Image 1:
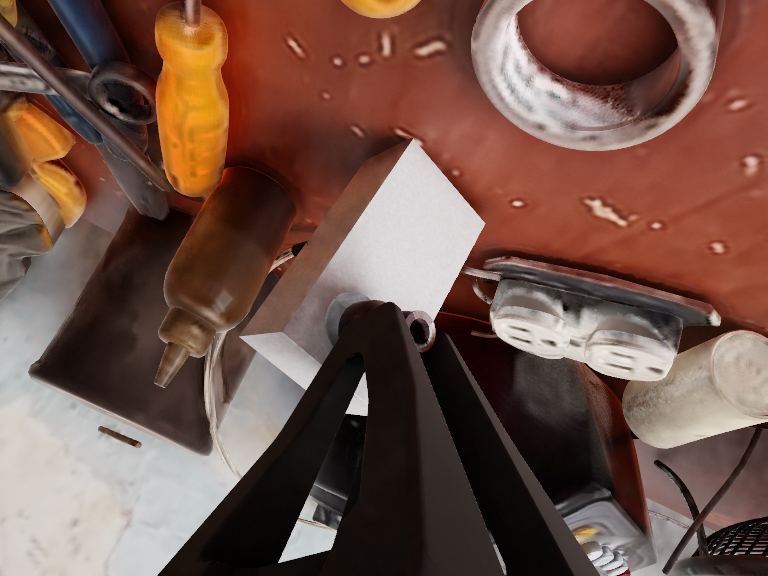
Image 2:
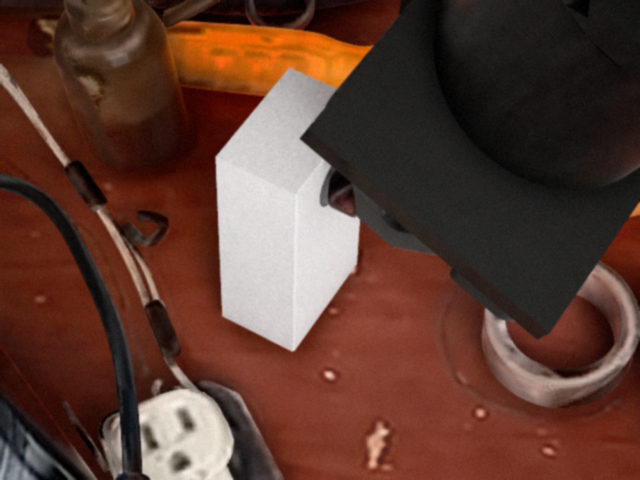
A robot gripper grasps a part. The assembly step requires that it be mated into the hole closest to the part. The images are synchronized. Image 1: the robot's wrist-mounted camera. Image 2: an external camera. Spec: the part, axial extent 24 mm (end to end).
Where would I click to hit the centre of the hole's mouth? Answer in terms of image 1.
(355, 325)
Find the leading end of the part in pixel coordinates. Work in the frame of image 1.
(360, 331)
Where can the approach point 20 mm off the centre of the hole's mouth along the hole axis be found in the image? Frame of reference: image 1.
(401, 320)
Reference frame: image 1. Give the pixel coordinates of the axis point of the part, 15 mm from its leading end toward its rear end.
(396, 332)
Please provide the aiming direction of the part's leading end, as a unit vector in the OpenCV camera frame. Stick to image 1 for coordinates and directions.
[-0.62, 0.04, 0.79]
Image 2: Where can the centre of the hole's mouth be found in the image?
(336, 176)
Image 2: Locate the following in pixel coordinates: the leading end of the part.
(340, 179)
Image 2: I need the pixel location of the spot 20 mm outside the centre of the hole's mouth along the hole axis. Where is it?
(400, 205)
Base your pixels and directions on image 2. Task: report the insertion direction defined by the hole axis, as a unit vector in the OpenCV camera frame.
[-0.86, -0.41, 0.29]
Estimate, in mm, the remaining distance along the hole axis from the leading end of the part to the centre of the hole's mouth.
1.7 mm
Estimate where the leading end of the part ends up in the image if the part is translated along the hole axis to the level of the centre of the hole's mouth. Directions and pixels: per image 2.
(334, 177)
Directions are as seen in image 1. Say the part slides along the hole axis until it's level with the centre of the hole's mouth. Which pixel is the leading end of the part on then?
(356, 331)
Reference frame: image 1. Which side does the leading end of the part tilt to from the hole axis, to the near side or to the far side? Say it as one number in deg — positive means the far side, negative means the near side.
-1
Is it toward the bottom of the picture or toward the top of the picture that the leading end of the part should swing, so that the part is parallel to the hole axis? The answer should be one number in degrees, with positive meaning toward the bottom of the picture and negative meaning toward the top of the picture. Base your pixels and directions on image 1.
4
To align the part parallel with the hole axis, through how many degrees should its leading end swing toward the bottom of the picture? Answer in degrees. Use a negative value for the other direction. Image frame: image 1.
4
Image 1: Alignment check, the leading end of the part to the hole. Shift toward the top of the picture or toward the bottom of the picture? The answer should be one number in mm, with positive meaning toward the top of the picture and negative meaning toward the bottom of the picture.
1.7
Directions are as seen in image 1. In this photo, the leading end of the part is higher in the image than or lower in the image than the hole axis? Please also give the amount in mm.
1.7 mm lower
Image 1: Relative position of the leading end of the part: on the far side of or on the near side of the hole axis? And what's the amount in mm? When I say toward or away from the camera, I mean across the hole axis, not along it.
0.3 mm to the far side
